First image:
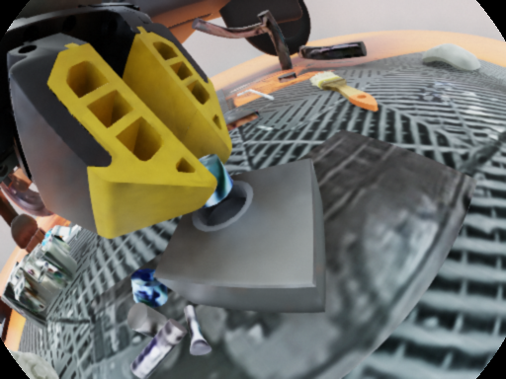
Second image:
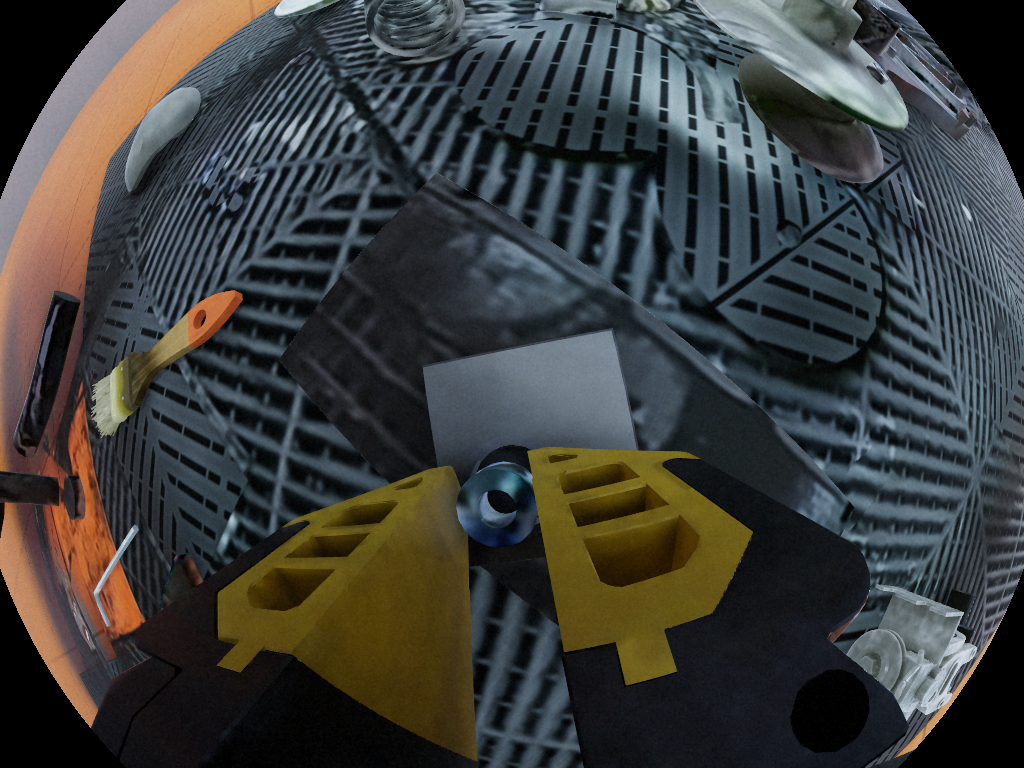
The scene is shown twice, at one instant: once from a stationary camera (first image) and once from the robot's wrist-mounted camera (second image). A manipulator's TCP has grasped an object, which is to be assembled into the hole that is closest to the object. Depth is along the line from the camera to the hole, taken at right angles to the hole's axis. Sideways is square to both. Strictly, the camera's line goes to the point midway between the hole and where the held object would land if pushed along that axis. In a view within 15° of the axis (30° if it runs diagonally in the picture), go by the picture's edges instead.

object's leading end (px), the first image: (214, 193)
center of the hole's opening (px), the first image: (221, 203)
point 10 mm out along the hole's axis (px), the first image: (208, 185)
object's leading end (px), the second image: (505, 496)
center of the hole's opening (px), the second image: (512, 488)
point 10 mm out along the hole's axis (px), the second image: (507, 494)
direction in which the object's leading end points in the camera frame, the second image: [0.13, 0.07, 0.99]
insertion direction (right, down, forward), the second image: [0.10, 0.13, 0.99]
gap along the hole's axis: 5 mm
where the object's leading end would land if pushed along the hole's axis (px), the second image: (507, 493)
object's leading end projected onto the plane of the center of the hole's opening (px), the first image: (220, 201)
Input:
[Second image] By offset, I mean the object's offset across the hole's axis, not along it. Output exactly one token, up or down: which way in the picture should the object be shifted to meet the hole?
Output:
up
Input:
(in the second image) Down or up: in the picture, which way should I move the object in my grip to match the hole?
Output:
up
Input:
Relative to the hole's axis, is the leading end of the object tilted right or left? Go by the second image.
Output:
right
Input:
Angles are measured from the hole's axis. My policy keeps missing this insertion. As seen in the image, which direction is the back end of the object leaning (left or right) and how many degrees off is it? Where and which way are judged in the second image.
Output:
Left, 1.9 degrees
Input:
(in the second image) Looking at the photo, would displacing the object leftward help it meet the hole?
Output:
No
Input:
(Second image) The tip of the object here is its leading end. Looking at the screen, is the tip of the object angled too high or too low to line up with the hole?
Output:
Too high
